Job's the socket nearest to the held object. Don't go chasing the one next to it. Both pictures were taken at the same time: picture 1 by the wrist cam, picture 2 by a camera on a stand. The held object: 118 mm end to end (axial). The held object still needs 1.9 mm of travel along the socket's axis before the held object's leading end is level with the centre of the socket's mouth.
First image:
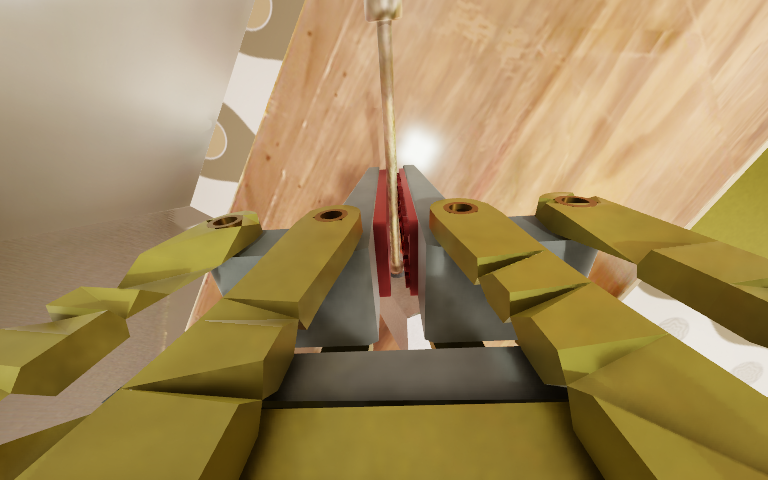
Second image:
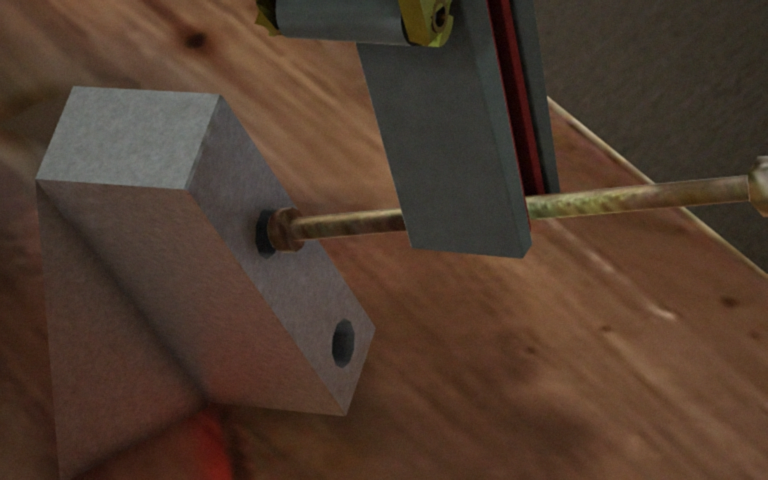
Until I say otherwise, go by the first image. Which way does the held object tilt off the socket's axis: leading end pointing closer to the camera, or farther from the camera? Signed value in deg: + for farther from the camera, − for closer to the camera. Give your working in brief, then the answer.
If it were straight, the held object would be seen about 54° from end-on
It's seen about 44° from end-on
Its back end leans 54 - 44 = 10° closer to the camera, so its leading end points farther from the camera
Final answer: 10
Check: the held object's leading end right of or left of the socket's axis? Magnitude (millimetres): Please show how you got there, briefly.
Leading end at [396, 269], socket at [397, 272]
Gap along the axis ≈ 1.9 mm
Pushed straight in, it lands at [396, 272]
Its miss has a component of 0.7 px left
Scale that way ≈ 1.79 px/mm
Offset = 0.7 / 1.79 = 0.4 mm
Final answer: 0.4 mm left
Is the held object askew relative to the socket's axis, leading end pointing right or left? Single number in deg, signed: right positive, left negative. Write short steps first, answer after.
Leading end at [396, 269]
50 mm back along its center line: [392, 188]
If it were straight, that would be at [390, 180]
The difference has a component of 0.9 px right
At about 2.26 px/mm, that's 0.9 / 2.26 = 0.4 mm
Its back end leans asin(0.4 / 50) = 0° that way
Final answer: 0
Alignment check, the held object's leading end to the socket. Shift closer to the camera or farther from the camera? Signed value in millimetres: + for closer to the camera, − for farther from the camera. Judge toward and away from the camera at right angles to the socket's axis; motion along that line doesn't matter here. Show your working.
The first image: leading end at [396, 269], socket at [397, 272]
The second image: leading end at [277, 231], socket at [267, 232]
Let g be the gap along the axis, d the offset away from the first image's camera, and s the offset to the right in the first image
s ≈ -0.4 mm
In the first image it looks 1.4 mm out along the axis: 0.8 g + 0.59 d = 1.4
In the second image it looks -0.4 mm across the axis (down is positive): 0.81 d + 0.59 s = -0.4
Solving: g = 1.9 mm, d = -0.2 mm
Final answer: -0.2
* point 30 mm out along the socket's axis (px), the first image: [394, 223]
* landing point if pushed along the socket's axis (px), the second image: [268, 230]
